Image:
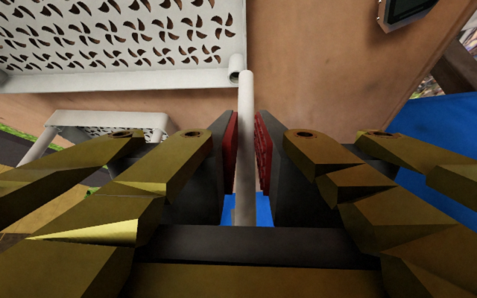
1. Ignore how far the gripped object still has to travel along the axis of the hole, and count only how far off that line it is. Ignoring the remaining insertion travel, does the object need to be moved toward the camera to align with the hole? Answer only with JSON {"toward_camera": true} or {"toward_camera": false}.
{"toward_camera": false}

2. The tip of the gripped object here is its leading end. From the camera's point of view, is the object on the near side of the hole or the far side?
The near side.

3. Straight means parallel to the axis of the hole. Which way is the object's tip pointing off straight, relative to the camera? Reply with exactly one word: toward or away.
toward

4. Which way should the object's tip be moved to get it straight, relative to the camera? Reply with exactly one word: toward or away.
away

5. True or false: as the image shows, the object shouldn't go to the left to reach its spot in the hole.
False

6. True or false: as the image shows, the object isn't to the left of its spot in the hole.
True

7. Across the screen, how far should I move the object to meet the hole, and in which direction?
8.3 mm to the left
